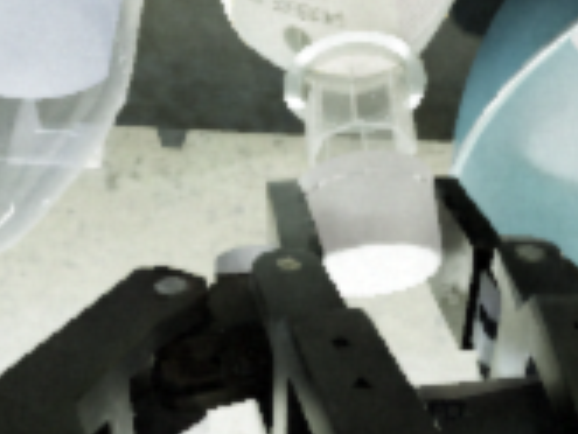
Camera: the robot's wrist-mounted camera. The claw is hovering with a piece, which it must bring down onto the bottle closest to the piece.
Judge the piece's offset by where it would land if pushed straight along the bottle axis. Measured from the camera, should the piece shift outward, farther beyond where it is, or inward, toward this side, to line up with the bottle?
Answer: Inward

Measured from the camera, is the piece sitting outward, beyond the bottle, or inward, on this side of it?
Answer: Outward

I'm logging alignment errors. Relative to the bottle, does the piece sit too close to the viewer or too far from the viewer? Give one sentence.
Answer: It sits too far from the viewer.

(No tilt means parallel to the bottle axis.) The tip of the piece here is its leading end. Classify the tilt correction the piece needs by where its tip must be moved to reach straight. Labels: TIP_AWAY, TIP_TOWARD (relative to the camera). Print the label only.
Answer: TIP_AWAY
